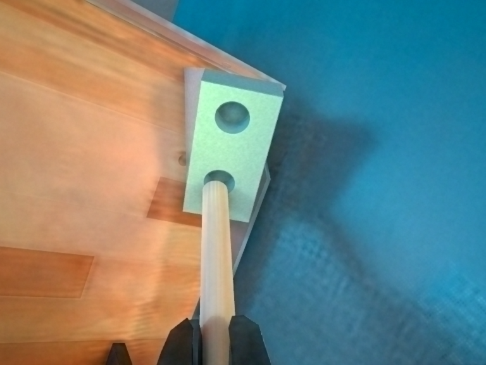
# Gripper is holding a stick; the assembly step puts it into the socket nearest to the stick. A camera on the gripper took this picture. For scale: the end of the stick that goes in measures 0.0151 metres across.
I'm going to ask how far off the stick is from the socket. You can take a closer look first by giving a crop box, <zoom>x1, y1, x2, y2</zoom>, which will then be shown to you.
<zoom>150, 140, 280, 270</zoom>
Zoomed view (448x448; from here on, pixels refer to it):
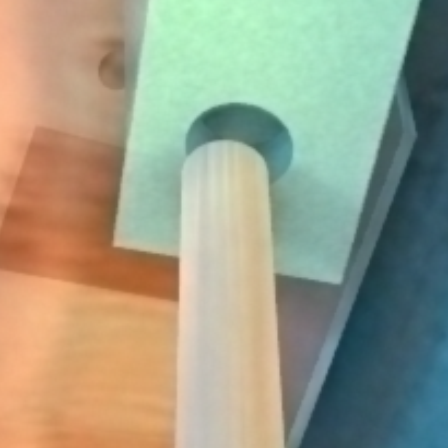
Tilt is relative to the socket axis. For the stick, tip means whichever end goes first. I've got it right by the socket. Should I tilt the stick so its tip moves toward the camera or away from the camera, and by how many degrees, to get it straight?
Tip away from the camera, 4°
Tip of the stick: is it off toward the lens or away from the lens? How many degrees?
Toward the lens, 4°
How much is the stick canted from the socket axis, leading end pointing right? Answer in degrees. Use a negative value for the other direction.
-5
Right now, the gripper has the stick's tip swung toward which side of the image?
Left
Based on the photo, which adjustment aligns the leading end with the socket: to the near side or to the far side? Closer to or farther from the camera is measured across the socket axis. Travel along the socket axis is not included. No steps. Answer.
near side
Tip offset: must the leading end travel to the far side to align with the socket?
no
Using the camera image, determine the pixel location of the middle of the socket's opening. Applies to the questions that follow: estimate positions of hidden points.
(239, 148)
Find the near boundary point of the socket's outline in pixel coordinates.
(245, 102)
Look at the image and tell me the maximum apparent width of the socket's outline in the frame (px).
109 px
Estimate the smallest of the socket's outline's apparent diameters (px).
88 px
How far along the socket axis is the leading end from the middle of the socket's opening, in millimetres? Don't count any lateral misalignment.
2 mm
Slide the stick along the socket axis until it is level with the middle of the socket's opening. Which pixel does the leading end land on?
(225, 166)
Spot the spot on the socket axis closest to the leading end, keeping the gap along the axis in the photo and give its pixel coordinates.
(238, 154)
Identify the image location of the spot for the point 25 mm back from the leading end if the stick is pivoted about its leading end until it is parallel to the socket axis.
(211, 263)
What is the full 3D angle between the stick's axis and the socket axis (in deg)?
6°
